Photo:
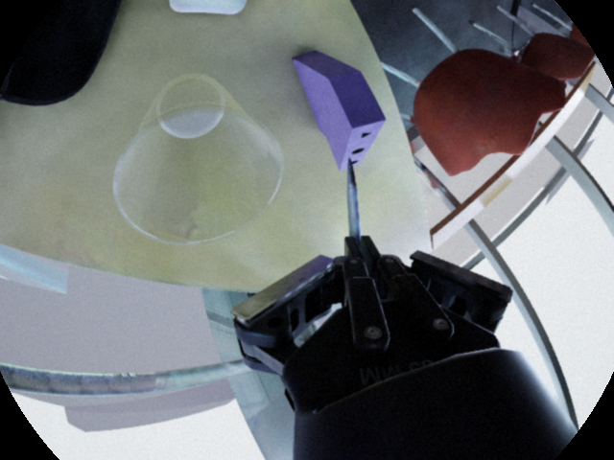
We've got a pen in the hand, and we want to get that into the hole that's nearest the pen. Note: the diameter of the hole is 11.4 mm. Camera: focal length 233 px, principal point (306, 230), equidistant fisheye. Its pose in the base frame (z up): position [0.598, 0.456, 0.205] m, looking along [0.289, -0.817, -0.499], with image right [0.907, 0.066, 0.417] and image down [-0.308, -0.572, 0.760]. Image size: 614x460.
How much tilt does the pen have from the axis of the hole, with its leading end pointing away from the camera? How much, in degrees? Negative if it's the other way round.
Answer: 17

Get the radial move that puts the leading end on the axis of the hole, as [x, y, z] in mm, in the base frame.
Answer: [8.7, 2.7, 1.6]

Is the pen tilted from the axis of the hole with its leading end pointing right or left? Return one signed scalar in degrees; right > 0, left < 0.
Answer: 14

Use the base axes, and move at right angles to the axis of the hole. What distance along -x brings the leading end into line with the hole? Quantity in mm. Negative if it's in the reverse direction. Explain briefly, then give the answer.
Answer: Move right ≈ 8.9 mm, along [0.83, 0.49, 0.28]
Move farther from the camera ≈ 2.3 mm, along [0.56, -0.72, -0.42]
x: 8.9 × 0.83 + 2.3 × 0.56 = 8.7 mm
Final answer: -8.7

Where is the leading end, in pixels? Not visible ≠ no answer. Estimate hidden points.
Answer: (349, 157)

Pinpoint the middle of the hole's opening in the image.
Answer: (358, 151)

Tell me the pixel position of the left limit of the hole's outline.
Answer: (351, 153)

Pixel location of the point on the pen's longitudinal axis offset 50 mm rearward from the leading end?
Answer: (353, 214)

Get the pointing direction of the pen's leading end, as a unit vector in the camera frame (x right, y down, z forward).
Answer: [-0.01, -0.98, 0.21]

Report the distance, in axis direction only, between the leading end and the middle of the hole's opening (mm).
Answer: 2.8 mm

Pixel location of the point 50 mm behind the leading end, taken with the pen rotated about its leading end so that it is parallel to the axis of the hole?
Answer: (370, 213)
